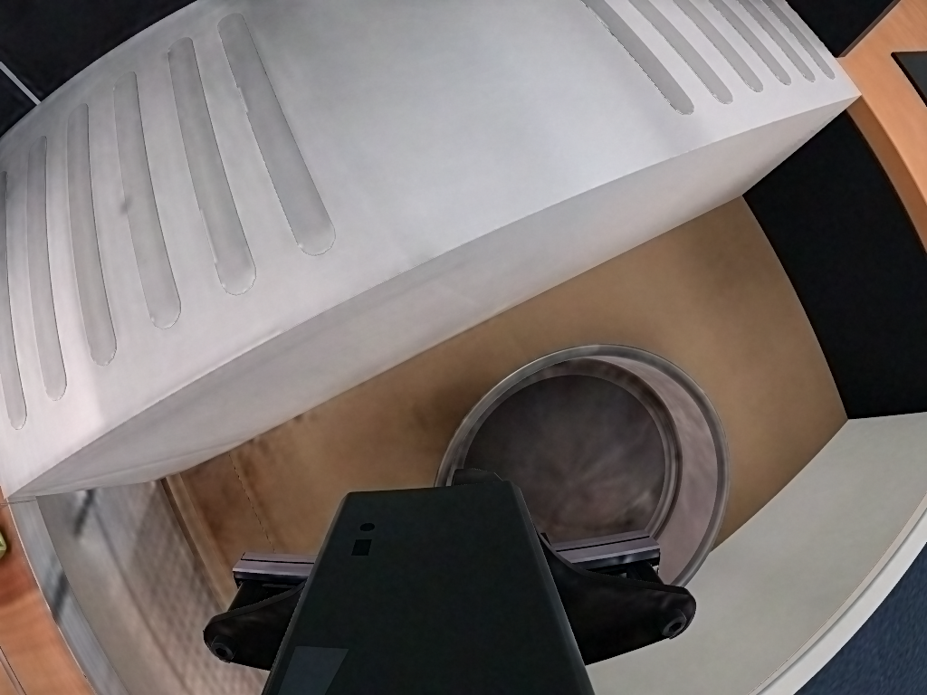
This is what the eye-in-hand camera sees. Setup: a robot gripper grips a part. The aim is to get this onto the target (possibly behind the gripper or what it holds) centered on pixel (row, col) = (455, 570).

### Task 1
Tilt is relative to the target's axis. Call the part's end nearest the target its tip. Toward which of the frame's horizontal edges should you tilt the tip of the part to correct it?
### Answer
Toward the bottom edge
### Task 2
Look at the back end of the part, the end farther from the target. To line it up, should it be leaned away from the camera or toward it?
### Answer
Toward it
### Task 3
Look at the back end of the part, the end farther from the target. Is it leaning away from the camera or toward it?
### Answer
Away
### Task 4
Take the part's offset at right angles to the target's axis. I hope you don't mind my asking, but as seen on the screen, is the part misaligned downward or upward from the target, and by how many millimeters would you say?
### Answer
Downward, 9.9 mm
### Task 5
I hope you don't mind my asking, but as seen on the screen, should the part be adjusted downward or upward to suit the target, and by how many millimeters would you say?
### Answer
Upward, 9.9 mm
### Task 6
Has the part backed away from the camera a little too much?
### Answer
No
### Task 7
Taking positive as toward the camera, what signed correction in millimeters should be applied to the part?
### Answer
-7.7 mm
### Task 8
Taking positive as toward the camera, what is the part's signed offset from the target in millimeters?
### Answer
+7.7 mm
